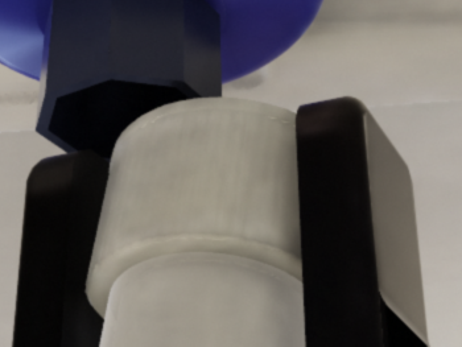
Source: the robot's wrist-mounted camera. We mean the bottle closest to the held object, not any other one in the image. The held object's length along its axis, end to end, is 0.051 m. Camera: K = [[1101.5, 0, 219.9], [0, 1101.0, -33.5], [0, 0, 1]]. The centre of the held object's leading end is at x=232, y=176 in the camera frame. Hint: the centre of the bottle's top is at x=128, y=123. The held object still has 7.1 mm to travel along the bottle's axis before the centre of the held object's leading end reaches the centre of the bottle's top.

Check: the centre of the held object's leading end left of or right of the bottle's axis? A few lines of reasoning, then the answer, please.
Leading end at x=232, y=176, bottle at x=128, y=123
Gap along the axis ≈ 7.1 mm
Pushed straight on, it lands at x=230, y=122
Its miss has a component of 102.1 px right
Scale that way ≈ 8.53 px/mm
Offset = 102.1 / 8.53 = 12.0 mm
So: right
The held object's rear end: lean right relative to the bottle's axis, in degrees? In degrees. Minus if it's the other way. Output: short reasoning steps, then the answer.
Leading end at x=232, y=176
10 mm back along its center line: x=223, y=252
If it were straight, that would be at x=235, y=260
The difference has a component of 12.3 px left
At about 9.3 px/mm, that's 12.3 / 9.3 = 1.3 mm
Its rear end leans asin(1.3 / 10) = 7° that way, so its leading end points right
So: -7
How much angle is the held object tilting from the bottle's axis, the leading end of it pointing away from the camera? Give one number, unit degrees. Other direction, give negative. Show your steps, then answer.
If it were straight, the held object would be seen about 63° from end-on
It's seen about 54° from end-on
Its rear end leans 63 - 54 = 9° toward the camera, so its leading end points away from the camera
So: 9
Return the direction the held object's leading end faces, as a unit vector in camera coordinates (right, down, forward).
[0.10, -0.67, 0.73]
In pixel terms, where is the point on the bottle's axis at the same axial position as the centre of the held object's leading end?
x=126, y=177
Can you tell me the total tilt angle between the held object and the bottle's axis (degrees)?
12°
